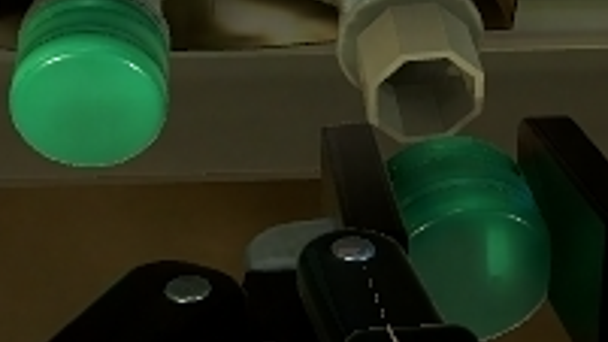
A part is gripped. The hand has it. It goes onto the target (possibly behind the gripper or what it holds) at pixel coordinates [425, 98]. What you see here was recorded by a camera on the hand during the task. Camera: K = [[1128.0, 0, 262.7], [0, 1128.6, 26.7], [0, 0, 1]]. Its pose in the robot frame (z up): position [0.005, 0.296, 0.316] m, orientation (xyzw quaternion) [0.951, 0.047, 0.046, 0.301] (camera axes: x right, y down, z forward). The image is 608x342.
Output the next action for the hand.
Swing the part's tail end 6.9° away from the camera, pivoting on its leading end. Shift the part 1.6 mm right and 1.8 mm toward the camera. Then slide it straight on.
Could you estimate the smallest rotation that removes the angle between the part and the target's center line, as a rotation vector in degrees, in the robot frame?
[7, 1, 0]
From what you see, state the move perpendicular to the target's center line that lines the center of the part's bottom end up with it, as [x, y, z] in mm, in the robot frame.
[0.8, 2.3, 0.0]
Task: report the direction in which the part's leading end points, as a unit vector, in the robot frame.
[0.02, -0.12, -0.99]
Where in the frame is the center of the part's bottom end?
(443, 204)
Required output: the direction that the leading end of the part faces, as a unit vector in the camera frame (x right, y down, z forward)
[-0.05, -0.47, 0.88]
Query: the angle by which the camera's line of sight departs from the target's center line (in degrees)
40.6°
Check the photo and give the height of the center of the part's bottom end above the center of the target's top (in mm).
22.3 mm
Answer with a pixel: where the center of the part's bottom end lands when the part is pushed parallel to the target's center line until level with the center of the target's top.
(417, 109)
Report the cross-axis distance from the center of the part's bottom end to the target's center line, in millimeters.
2.5 mm
